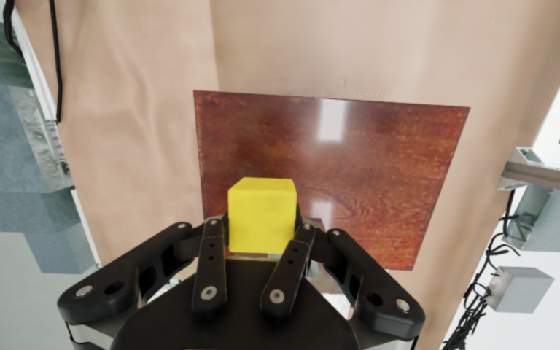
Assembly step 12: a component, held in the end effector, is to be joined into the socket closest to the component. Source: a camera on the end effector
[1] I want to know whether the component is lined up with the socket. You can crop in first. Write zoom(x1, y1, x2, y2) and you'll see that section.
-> zoom(130, 120, 360, 350)
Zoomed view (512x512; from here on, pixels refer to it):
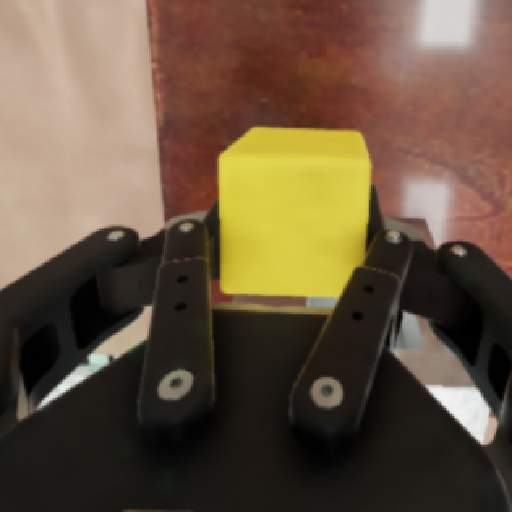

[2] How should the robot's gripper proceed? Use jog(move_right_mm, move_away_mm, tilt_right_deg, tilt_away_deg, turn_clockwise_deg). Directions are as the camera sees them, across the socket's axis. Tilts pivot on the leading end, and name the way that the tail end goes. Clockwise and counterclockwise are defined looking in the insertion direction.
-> jog(28.1, 19.4, 0, -8, 0)

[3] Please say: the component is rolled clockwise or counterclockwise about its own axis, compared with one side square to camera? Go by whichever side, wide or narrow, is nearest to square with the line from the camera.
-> clockwise
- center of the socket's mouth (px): (360, 301)
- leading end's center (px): (298, 261)
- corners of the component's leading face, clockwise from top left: (251, 231), (356, 235), (363, 301), (219, 296)
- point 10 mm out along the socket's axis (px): (361, 284)
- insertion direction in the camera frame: [-0.04, 0.96, 0.29]
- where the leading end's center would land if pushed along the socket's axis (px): (297, 331)
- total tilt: 8°
